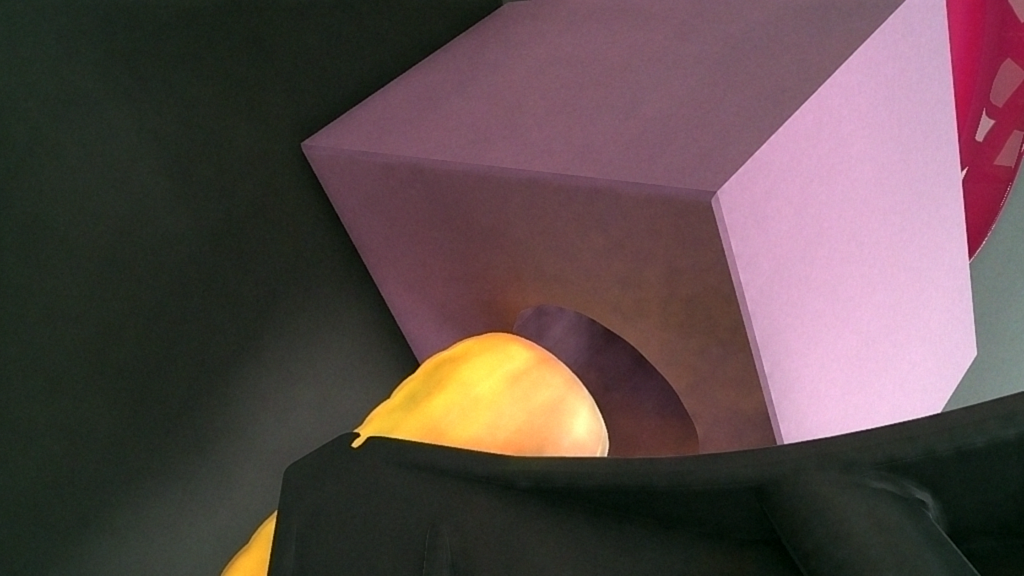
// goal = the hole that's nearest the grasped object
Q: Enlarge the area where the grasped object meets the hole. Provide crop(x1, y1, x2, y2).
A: crop(340, 80, 780, 520)
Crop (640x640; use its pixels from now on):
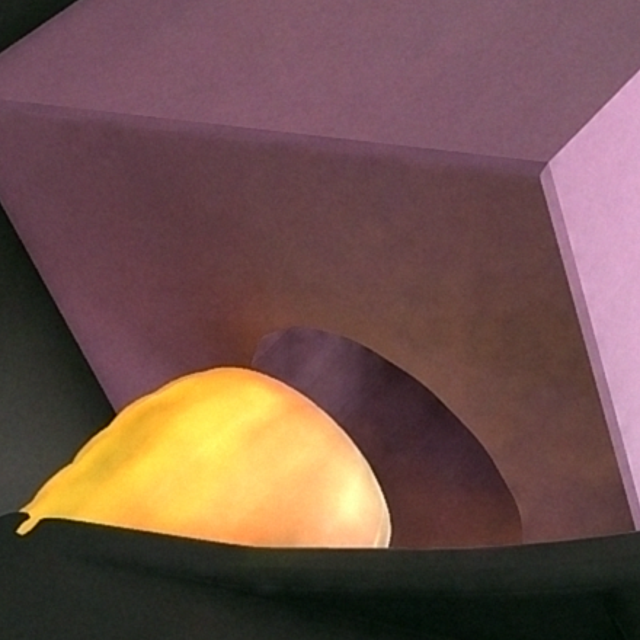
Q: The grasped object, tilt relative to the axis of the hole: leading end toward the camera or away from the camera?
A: Toward
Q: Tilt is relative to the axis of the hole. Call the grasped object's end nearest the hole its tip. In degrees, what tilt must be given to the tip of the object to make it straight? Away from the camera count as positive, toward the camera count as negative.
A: +13°
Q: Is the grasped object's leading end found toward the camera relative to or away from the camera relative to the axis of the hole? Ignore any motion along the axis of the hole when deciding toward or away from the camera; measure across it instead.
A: Toward
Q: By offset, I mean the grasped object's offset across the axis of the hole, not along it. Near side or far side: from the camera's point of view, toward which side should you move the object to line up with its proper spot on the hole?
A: Far side
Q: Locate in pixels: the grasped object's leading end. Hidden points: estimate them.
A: (328, 423)
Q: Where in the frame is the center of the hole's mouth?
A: (378, 459)
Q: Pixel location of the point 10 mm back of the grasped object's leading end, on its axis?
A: (265, 487)
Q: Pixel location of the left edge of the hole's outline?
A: (256, 343)
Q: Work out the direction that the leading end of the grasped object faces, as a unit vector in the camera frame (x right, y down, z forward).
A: [0.69, -0.67, 0.26]
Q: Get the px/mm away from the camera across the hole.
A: 4.1
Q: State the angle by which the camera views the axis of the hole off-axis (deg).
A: 63
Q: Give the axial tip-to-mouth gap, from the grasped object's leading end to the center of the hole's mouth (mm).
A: 2.0
